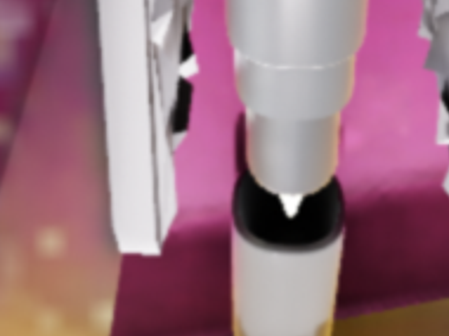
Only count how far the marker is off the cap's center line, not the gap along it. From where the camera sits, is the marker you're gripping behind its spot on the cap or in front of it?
In front

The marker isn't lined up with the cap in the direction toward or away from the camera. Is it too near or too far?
Too near

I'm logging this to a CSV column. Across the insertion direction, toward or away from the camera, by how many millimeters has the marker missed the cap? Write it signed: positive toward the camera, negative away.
2.3
